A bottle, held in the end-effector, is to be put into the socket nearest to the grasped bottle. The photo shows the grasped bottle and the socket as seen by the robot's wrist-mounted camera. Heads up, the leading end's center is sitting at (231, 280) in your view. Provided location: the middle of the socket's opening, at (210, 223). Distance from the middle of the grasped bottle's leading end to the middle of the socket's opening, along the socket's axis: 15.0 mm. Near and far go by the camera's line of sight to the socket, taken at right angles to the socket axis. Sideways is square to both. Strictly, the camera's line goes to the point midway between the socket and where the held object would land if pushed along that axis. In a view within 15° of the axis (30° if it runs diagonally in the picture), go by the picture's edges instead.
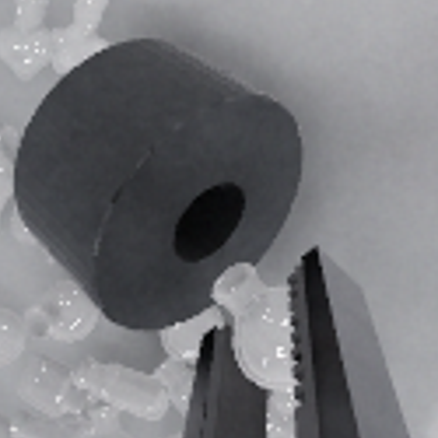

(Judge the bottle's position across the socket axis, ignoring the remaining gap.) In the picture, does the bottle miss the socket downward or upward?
It misses downward in the picture.
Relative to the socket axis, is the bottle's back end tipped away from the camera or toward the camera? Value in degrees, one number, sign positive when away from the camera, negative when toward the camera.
-2
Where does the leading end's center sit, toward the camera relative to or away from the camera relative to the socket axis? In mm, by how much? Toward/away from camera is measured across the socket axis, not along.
3.7 mm toward
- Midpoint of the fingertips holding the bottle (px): (279, 315)
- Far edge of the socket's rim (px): (228, 239)
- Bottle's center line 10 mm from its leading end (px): (262, 315)
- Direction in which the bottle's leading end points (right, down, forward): [-0.57, -0.57, 0.59]
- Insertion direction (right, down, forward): [-0.65, -0.51, 0.56]
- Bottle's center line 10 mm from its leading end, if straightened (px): (267, 311)
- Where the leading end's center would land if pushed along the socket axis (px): (183, 239)
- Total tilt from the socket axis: 6°
